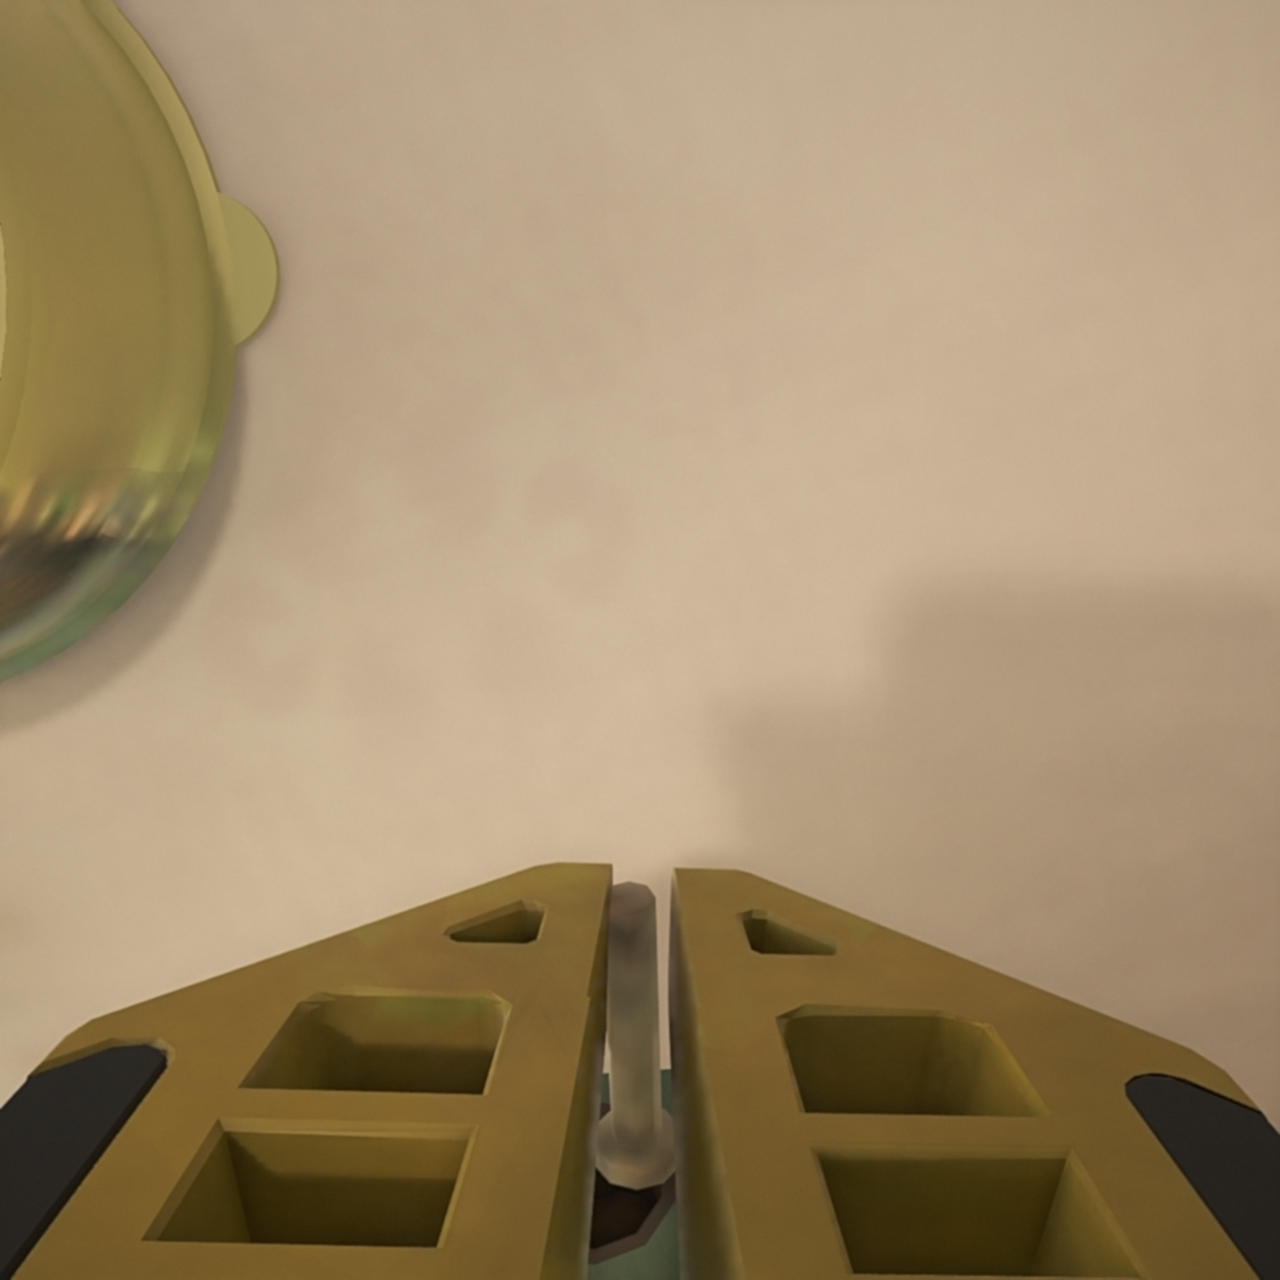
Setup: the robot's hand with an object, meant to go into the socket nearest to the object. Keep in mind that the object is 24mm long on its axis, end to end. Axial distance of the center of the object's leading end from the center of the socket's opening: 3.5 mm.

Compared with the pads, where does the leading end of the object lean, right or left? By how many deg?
2.8° right
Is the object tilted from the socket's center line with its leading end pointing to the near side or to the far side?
near side
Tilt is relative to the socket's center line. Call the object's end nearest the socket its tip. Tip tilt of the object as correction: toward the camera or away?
As correction, the tip should be tilted 17.2° away from the camera.
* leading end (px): (637, 1156)
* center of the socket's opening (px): (595, 1179)
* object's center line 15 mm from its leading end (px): (632, 999)
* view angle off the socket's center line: 25.6°
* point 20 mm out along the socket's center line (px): (552, 1051)
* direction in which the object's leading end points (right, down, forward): [0.03, 0.91, 0.42]
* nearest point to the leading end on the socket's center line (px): (589, 1159)
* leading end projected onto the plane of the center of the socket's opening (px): (643, 1176)
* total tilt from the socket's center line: 20.2°
